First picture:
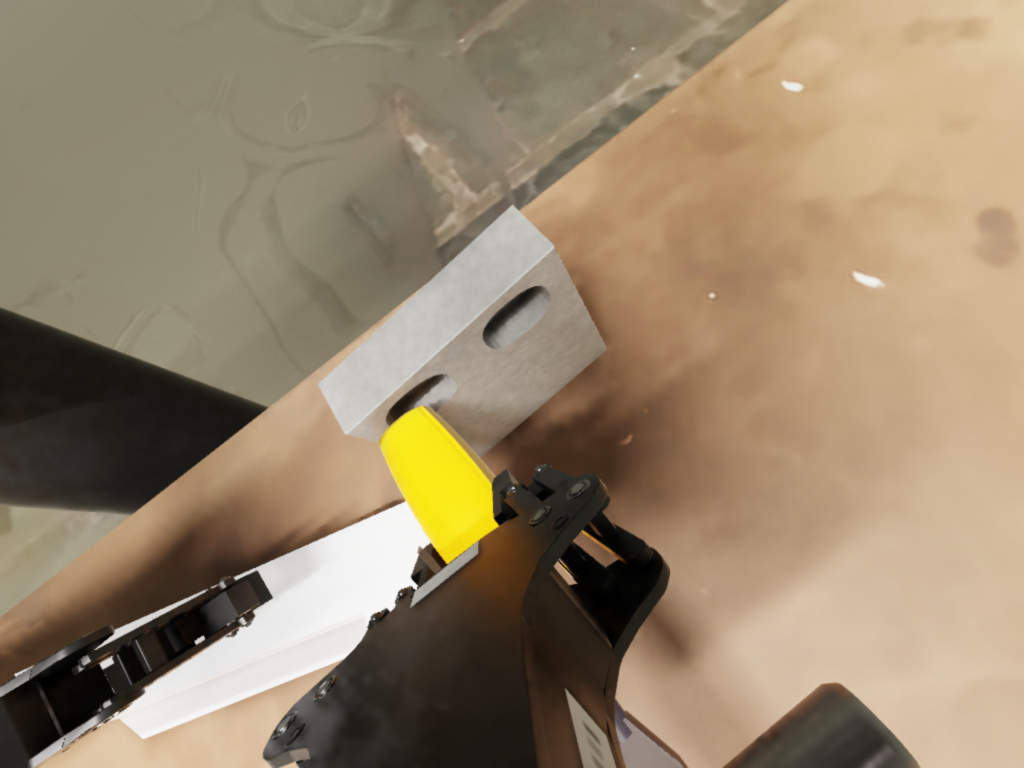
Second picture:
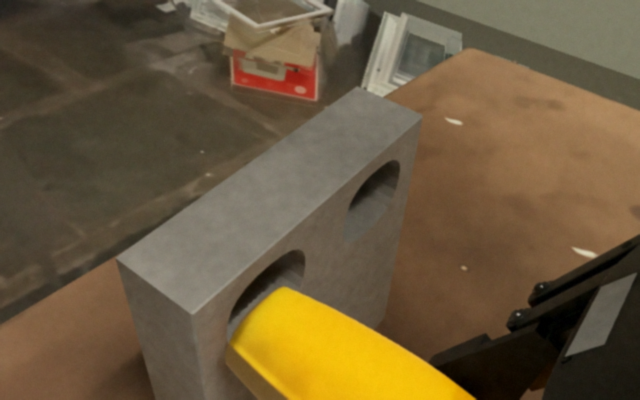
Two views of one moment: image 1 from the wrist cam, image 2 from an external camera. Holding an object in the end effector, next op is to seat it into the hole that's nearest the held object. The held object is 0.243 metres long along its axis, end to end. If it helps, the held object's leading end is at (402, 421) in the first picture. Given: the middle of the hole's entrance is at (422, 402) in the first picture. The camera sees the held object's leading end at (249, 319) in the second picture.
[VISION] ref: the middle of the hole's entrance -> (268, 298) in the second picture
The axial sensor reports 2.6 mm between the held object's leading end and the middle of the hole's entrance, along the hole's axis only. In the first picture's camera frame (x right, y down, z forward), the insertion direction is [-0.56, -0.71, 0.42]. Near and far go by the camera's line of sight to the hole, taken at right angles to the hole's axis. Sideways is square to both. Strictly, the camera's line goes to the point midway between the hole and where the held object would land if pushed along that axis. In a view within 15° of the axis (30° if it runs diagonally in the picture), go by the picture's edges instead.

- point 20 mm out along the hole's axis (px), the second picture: (326, 337)
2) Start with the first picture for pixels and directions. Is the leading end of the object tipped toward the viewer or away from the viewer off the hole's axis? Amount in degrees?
4 degrees toward
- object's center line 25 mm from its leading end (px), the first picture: (436, 470)
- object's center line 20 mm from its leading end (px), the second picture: (311, 364)
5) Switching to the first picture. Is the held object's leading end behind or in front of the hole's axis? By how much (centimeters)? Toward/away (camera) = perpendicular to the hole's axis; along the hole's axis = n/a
0.00 cm
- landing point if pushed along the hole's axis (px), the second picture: (242, 314)
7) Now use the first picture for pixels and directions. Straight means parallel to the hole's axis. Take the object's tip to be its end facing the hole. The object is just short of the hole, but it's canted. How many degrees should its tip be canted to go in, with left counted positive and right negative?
-3°
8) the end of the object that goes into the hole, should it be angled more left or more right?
right
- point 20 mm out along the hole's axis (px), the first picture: (447, 439)
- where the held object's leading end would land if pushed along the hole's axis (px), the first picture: (399, 417)
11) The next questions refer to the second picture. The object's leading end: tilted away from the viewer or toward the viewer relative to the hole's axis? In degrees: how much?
5 degrees toward
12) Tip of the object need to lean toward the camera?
No
